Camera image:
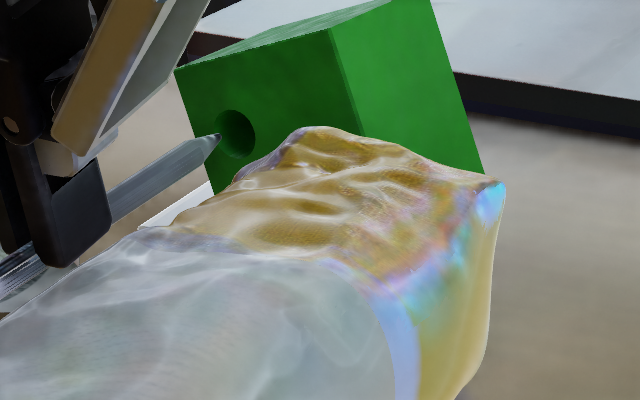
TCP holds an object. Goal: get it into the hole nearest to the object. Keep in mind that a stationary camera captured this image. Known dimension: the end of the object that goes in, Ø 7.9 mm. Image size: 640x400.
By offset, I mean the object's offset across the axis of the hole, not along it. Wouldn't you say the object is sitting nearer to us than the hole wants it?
Yes

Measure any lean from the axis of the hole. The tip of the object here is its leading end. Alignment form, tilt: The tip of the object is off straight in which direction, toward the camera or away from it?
The tip is off straight by 3° toward the camera.

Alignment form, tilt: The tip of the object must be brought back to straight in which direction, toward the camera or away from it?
The tip must be brought back 3° away from the camera.

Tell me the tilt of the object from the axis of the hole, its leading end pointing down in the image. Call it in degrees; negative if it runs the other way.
-6

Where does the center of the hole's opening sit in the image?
(234, 134)

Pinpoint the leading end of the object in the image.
(218, 136)

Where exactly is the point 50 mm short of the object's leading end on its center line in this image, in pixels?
(100, 215)

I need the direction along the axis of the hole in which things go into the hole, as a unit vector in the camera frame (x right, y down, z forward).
[0.56, -0.30, 0.77]

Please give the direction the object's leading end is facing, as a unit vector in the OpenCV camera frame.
[0.55, -0.41, 0.73]

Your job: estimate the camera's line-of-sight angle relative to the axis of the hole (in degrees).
41 degrees

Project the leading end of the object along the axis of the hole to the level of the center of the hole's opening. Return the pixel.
(235, 128)
